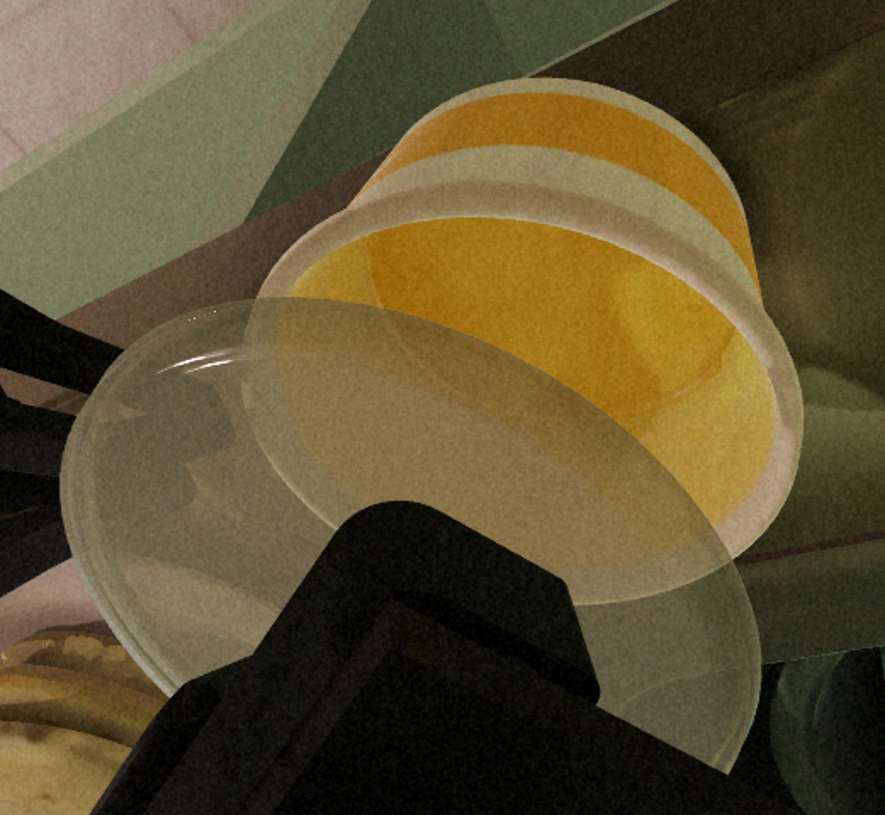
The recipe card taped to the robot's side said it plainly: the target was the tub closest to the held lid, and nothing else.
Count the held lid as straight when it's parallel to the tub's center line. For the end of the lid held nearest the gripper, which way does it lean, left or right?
left
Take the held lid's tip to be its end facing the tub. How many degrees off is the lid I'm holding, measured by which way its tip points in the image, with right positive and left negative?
10°
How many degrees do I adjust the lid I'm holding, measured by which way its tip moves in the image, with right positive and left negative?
-10°
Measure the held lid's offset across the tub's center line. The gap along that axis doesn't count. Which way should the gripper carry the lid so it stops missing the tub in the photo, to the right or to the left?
It should carry it to the right.
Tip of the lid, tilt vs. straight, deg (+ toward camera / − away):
-4°
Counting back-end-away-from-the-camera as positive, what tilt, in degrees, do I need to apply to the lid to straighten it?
4 degrees
